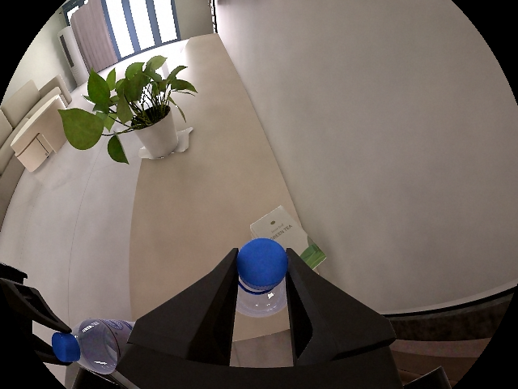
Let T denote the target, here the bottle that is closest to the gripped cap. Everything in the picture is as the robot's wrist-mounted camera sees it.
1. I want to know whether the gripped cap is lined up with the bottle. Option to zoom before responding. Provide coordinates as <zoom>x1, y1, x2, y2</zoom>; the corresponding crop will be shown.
<zoom>210, 220, 310, 320</zoom>
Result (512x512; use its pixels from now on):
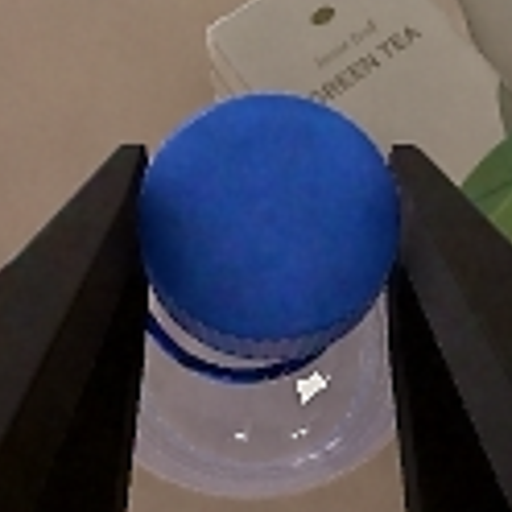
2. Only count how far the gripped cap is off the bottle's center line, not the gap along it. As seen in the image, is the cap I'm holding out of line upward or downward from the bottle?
upward
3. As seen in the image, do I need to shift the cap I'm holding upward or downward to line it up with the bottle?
downward
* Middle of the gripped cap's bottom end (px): (267, 239)
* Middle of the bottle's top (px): (242, 259)
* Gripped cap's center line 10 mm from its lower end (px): (268, 217)
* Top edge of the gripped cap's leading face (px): (266, 125)
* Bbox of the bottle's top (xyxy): [138, 162, 346, 361]
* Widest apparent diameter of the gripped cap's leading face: 250 px
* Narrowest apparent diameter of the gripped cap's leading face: 235 px
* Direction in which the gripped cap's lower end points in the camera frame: [0.00, 0.59, 0.80]
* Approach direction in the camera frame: [0.01, 0.55, 0.84]
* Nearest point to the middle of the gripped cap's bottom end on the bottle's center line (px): (242, 254)
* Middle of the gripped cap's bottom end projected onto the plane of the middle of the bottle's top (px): (267, 246)
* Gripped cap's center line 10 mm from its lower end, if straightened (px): (268, 222)
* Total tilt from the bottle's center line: 3 degrees
